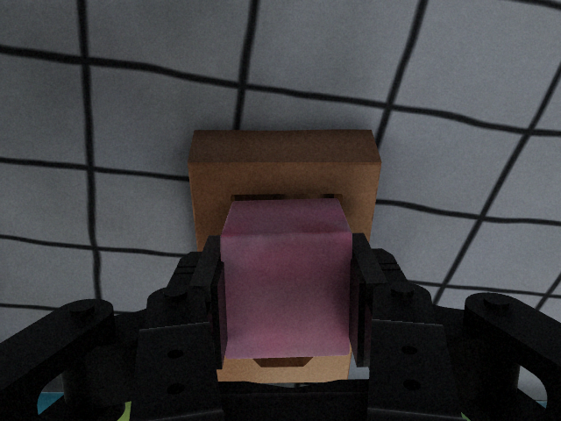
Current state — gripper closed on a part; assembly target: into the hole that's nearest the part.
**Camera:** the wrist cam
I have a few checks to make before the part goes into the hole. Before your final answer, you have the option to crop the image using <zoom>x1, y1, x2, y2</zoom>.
<zoom>150, 91, 480, 421</zoom>
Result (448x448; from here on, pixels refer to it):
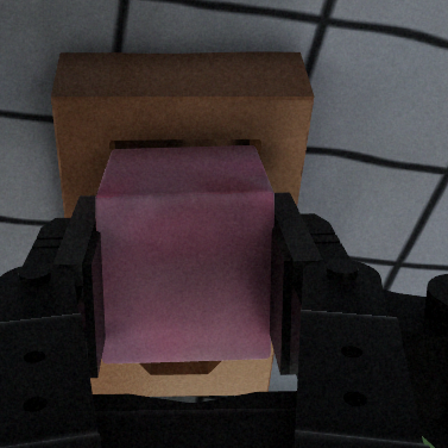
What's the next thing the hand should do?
Tilt the part's tail end 22° further from the camera, pivoting on its leading end. Shift the part 1.7 mm further from the camera. Then slide it straight in.
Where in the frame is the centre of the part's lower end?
[184, 218]
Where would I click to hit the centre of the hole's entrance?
[183, 200]
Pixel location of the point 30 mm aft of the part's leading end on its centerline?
[187, 272]
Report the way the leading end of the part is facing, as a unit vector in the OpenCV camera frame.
[-0.01, -0.28, 0.96]
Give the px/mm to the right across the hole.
4.0
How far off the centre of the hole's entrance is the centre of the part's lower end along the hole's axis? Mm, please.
8.4 mm
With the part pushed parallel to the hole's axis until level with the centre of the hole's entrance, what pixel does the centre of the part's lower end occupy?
[183, 195]
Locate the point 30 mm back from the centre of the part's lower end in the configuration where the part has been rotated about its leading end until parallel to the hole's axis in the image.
[189, 318]
